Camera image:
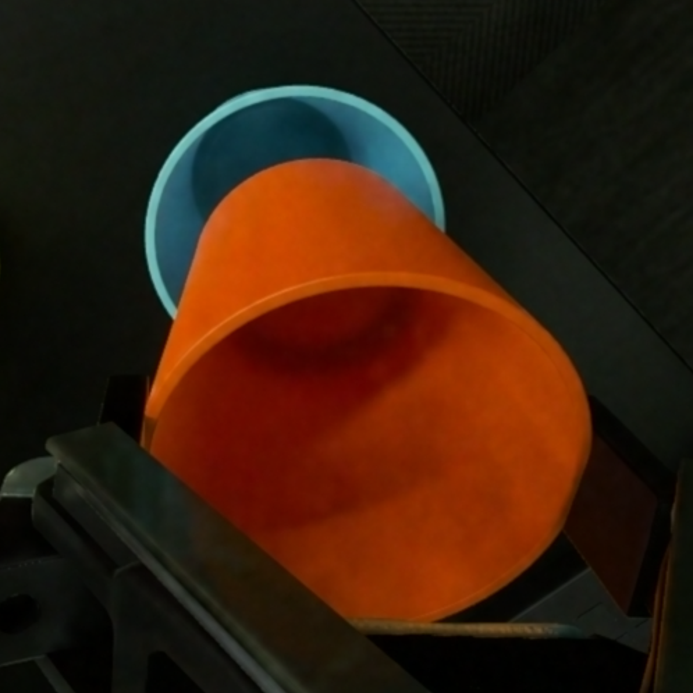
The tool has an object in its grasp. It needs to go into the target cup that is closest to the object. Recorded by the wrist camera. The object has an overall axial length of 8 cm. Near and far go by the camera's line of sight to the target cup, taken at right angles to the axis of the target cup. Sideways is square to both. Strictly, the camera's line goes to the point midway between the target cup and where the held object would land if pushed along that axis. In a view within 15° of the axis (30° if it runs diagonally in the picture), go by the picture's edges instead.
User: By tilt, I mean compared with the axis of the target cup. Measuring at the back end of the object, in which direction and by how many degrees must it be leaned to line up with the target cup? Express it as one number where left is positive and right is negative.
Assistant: -4°
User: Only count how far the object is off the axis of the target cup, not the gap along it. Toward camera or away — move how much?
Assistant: 5 mm toward the camera.
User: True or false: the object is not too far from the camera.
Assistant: False
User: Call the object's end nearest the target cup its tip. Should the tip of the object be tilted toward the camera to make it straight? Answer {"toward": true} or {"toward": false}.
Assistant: {"toward": false}
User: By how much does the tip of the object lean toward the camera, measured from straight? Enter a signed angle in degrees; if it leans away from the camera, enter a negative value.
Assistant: 8°
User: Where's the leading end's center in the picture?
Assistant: (311, 266)
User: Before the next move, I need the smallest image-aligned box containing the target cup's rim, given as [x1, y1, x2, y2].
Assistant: [155, 97, 435, 367]
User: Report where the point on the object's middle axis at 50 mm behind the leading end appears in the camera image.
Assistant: (338, 378)
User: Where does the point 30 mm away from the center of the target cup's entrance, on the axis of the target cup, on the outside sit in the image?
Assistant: (311, 275)
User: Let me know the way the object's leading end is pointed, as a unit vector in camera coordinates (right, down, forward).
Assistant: [-0.04, -0.47, 0.88]
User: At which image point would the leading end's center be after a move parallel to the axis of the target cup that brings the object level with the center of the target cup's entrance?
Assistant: (306, 254)
